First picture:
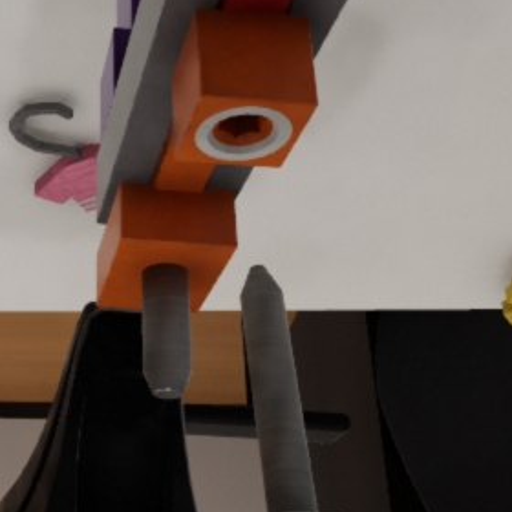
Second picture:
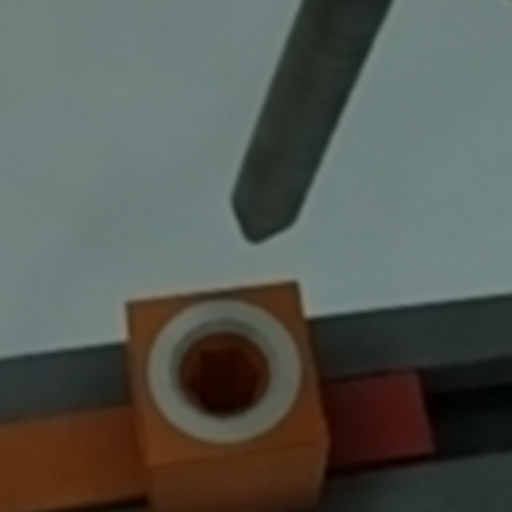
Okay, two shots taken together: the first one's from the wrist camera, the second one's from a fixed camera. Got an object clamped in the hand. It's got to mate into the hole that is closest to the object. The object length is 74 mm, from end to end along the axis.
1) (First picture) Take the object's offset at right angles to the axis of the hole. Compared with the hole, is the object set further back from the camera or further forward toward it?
Further forward

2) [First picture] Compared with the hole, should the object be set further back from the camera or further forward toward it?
Further back

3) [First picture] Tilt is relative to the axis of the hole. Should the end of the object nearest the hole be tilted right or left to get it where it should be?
right

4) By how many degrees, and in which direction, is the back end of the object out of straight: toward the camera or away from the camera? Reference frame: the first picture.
8°, toward the camera

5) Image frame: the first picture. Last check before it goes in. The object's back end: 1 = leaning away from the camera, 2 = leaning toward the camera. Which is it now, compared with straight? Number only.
2

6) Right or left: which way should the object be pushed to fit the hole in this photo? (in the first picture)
It should be pushed to the left.
